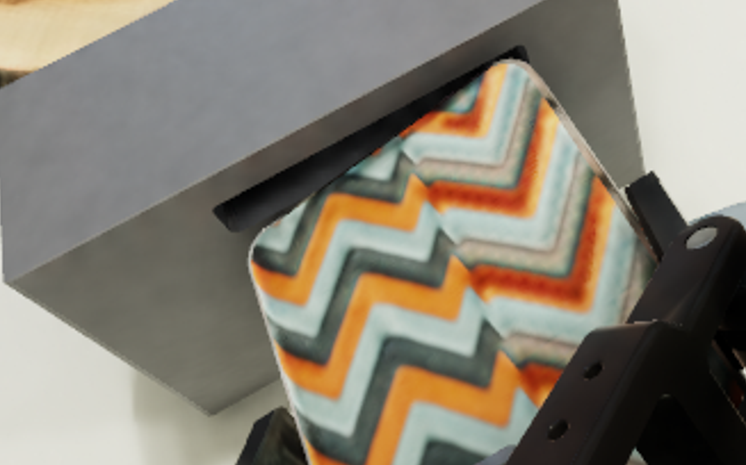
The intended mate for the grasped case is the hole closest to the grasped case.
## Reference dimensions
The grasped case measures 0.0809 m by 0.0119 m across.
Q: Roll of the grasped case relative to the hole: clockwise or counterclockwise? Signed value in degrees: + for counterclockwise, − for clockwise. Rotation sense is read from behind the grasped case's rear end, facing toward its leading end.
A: 14

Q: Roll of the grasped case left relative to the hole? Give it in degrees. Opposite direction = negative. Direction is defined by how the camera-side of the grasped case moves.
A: 14

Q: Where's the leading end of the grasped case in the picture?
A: (386, 155)

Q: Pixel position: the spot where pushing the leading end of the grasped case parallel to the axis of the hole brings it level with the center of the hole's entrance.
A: (381, 145)

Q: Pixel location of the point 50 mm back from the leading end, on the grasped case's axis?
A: (477, 345)

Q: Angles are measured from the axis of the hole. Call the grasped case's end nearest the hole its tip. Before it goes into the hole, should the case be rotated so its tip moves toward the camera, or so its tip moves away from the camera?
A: It should be rotated so its tip moves away from the camera.

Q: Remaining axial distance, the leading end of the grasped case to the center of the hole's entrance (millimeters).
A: 3.1 mm

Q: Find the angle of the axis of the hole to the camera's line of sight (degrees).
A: 52 deg

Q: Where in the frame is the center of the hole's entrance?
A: (378, 139)

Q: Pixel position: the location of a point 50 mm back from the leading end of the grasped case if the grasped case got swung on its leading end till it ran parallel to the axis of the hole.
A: (476, 339)

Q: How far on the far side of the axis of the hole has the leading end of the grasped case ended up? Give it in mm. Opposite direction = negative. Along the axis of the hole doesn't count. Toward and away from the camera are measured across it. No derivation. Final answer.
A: 2.9

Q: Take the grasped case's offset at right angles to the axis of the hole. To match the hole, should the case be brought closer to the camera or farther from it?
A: Closer
